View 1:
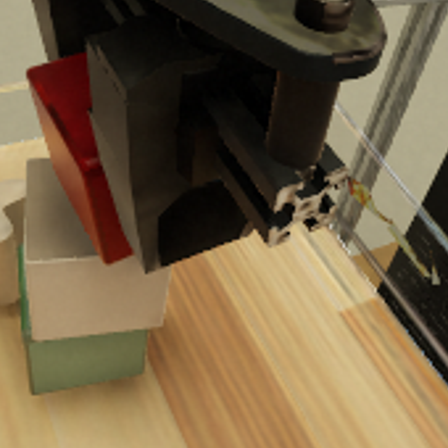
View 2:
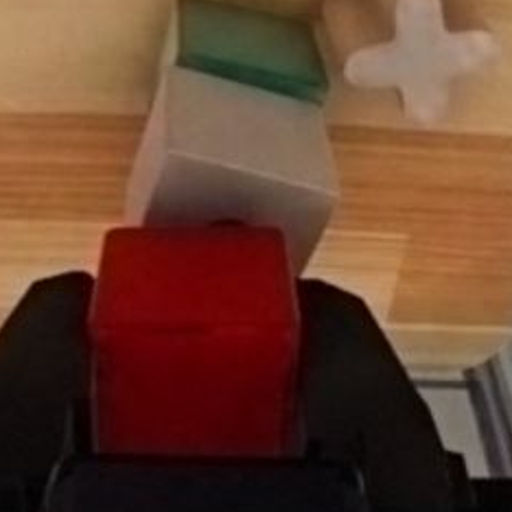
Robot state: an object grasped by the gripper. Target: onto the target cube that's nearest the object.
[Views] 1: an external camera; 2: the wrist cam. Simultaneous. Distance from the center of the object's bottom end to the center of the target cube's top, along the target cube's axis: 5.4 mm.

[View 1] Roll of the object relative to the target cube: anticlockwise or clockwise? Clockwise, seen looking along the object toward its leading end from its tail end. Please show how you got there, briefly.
Across its leading end, its midline runs from (77, 218) to (210, 167)
Matched to the target cube, that would run from (73, 202) to (217, 181)
So it's rolled about 17° anticlockwise
Final answer: anticlockwise
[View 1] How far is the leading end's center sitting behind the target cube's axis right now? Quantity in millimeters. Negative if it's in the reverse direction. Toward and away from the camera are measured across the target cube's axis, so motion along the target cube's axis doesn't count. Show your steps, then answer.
View 1: leading end at (147, 191), target cube at (98, 201)
View 2: leading end at (194, 301), target cube at (228, 241)
Let g be the gap along the axis, d the offset away from view 1's camera, and s the offset to the right in view 1
s ≈ 10.1 mm
In view 1 it looks 2.1 mm out along the axis: 0.69 g + 0.72 d - 0.04 s = 2.1
In view 2 it looks -6.4 mm across the axis (right is positive): 0.87 d - 0.48 s = -6.4
Solving: g = 5.5 mm, d = -1.8 mm
Final answer: -1.8
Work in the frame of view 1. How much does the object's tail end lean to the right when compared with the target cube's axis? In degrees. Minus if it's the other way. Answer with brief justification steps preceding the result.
Leading end at (147, 191)
10 mm back along its center line: (142, 159)
If it were straight, that would be at (150, 157)
The difference has a component of 7.2 px to the left
At about 5.09 px/mm, that's 7.2 / 5.09 = 1.4 mm
Its tail end leans asin(1.4 / 10) = 8° that way, so its leading end points to the right
Final answer: -8
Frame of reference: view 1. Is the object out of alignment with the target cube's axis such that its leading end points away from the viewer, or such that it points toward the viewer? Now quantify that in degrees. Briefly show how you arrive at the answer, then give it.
Leading end at (147, 191)
10 mm back along its center line: (142, 159)
If it were straight, that would be at (150, 157)
The difference has a component of 2.6 px toward the viewer
At about 3.35 px/mm, that's 2.6 / 3.35 = 0.8 mm
Its tail end leans asin(0.8 / 10) = 5° that way, so its leading end points away from the viewer
Final answer: 5° away
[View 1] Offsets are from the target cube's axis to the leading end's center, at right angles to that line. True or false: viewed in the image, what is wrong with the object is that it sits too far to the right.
True
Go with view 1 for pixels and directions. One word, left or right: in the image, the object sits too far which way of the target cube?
right
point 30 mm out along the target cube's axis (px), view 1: (98, 89)
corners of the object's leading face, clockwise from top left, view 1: (53, 171), (181, 126), (242, 212), (105, 271)
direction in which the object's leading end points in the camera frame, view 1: [-0.09, 0.65, 0.75]
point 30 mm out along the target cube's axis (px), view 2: (236, 372)
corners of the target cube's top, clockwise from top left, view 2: (165, 149), (345, 196), (280, 321), (117, 285)
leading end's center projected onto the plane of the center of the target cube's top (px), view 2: (193, 280)
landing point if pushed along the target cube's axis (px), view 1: (145, 209)
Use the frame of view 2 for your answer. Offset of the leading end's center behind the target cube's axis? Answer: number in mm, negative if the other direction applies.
8.2
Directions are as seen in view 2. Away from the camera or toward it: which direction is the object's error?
Away from the camera.
